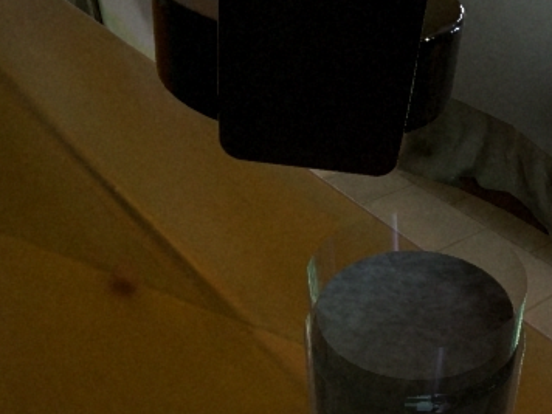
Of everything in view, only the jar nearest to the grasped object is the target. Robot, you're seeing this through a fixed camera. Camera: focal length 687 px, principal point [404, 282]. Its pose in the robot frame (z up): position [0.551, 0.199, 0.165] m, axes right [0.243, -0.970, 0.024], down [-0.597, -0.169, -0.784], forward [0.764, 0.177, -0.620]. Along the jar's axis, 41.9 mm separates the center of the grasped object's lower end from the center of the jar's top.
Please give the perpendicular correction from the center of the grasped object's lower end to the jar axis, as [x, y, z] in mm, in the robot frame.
[-1.8, -18.8, 0.0]
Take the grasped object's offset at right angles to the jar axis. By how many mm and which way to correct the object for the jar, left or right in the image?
17 mm right
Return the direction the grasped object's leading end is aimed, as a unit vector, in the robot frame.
[-0.02, 0.12, -0.99]
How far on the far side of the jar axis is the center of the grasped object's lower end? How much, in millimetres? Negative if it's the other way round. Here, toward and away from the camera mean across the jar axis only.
7
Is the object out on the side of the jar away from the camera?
Yes
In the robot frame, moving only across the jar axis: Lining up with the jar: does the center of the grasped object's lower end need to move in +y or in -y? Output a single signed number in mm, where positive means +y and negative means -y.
-19
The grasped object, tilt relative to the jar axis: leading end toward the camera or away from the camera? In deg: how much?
away, 1 deg
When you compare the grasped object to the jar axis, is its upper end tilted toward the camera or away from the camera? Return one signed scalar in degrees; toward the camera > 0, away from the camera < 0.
1
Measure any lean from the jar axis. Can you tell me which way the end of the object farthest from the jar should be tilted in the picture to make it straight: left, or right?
Left
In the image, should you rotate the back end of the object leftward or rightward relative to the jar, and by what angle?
Leftward, 7°
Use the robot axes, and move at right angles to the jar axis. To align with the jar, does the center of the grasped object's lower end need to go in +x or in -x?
-x
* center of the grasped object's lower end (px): [308, 73]
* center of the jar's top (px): [415, 307]
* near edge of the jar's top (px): [422, 380]
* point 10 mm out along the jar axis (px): [417, 264]
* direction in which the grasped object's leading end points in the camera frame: [-0.15, 0.77, 0.62]
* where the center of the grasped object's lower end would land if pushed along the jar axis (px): [322, 284]
